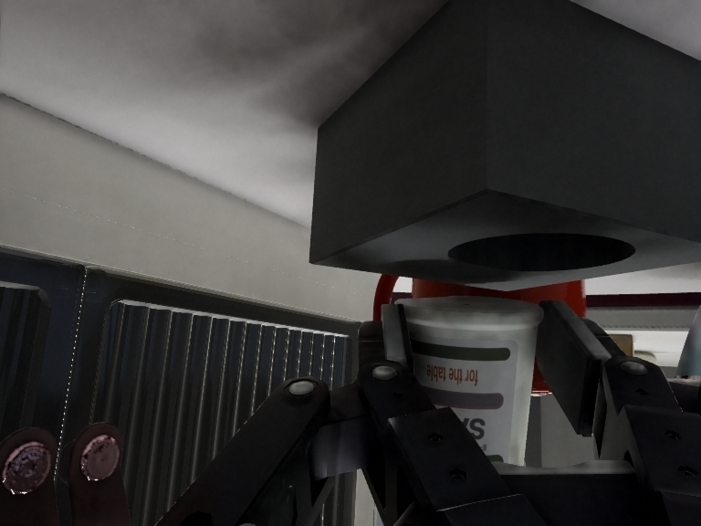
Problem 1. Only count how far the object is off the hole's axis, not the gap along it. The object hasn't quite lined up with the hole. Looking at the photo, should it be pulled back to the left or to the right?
It should be pulled back to the right.
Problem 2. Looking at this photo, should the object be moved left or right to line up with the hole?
It should be moved right.
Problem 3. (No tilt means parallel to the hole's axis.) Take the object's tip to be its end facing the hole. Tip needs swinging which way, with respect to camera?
Away from the camera.
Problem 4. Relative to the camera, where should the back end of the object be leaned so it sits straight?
Toward the camera
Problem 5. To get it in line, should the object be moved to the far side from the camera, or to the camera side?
To the camera side, 24.3 mm.
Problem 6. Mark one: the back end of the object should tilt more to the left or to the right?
right
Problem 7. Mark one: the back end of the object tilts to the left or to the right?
left
